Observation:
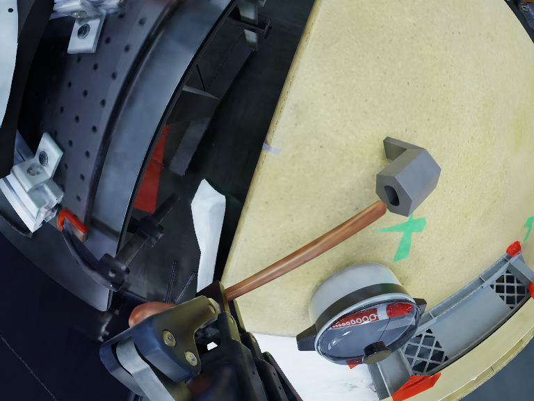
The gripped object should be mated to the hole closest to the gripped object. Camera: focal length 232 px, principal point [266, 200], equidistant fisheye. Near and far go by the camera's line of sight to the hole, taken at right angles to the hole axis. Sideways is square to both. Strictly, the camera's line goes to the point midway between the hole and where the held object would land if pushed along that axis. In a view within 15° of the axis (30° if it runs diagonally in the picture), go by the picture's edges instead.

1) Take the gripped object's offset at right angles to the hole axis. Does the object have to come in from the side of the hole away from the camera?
Yes
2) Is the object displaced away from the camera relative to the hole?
Yes
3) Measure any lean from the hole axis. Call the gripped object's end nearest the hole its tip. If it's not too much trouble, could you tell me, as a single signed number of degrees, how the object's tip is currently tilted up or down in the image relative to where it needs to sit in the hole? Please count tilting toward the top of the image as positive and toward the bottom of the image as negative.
-7°
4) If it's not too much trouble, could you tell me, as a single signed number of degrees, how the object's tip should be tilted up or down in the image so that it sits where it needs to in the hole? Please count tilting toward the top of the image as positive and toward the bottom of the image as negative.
+7°
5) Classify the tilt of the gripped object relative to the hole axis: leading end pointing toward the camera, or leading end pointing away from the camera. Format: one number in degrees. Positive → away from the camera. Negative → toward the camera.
-8
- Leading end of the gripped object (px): [386, 204]
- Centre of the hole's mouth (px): [392, 196]
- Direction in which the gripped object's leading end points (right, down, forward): [0.86, -0.50, -0.03]
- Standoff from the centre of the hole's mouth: 6 mm
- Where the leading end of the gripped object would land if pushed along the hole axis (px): [391, 199]
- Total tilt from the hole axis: 10 deg
